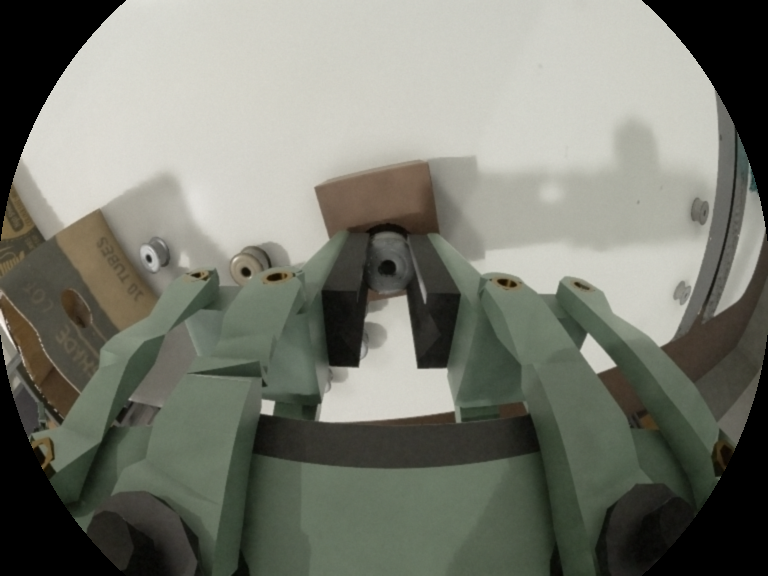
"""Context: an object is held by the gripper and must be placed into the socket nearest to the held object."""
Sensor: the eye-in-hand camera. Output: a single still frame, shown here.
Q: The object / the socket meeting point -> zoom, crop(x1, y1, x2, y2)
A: crop(340, 190, 460, 310)
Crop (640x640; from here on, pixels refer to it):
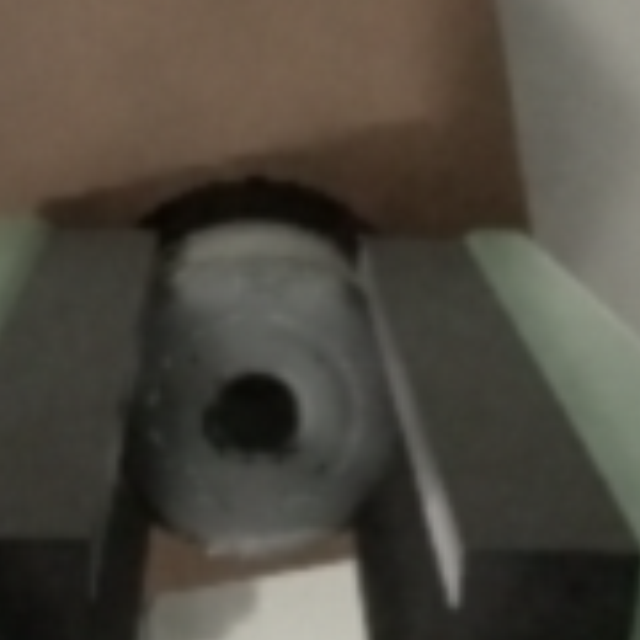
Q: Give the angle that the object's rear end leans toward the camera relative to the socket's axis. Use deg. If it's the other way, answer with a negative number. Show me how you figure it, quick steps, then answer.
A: If it were straight, the object would be seen about 23° from end-on
It's seen about 18° from end-on
Its rear end leans 23 - 18 = 5° toward the camera, so its leading end points away from the camera
So: 5
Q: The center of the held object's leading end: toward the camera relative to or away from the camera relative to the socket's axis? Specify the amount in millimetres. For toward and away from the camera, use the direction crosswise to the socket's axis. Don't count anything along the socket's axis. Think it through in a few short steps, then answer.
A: Leading end at [254, 361], socket at [252, 335]
Gap along the axis ≈ 1.4 mm
Pushed straight in, it lands at [254, 353]
Its miss has a component of 18.5 px away from the camera
Scale that way ≈ 12.17 px/mm
Offset = 18.5 / 12.17 = 1.5 mm
So: 1.5 mm away
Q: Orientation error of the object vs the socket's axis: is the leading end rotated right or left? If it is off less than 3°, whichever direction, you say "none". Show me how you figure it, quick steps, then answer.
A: Leading end at [254, 361]
10 mm back along its center line: [255, 406]
If it were straight, that would be at [255, 417]
The difference has a component of 0.5 px right
At about 14.54 px/mm, that's 0.5 / 14.54 = 0.0 mm
Its rear end leans asin(0.0 / 10) = 0° that way
So: none
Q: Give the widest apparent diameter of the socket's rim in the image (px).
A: 324
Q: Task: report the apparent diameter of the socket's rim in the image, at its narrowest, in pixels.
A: 299
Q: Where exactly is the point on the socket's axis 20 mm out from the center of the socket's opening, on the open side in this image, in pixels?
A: [254, 453]
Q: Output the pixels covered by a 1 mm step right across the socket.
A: 13.2
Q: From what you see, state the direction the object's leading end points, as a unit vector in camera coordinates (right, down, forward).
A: [0.00, -0.42, 0.91]
